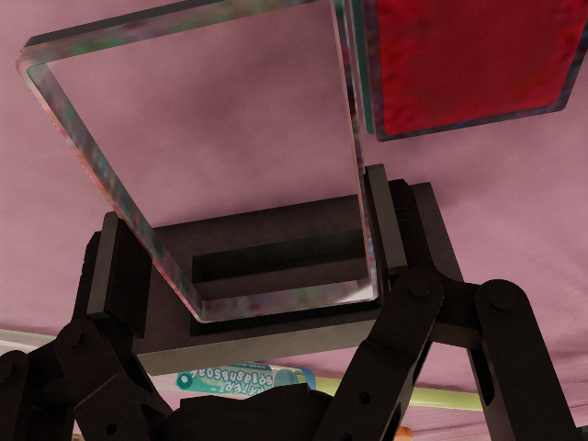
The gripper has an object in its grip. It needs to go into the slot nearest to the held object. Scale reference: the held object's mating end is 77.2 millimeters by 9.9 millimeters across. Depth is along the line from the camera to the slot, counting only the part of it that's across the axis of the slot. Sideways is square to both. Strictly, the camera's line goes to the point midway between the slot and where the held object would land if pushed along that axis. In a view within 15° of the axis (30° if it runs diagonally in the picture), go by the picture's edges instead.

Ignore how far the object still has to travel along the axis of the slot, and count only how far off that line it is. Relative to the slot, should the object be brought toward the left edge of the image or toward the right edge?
It should be brought toward the left edge.

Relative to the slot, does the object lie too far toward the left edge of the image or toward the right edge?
It lies too far toward the right edge.

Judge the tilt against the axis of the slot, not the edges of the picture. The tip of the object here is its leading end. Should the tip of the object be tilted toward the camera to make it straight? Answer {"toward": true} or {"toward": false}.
{"toward": false}
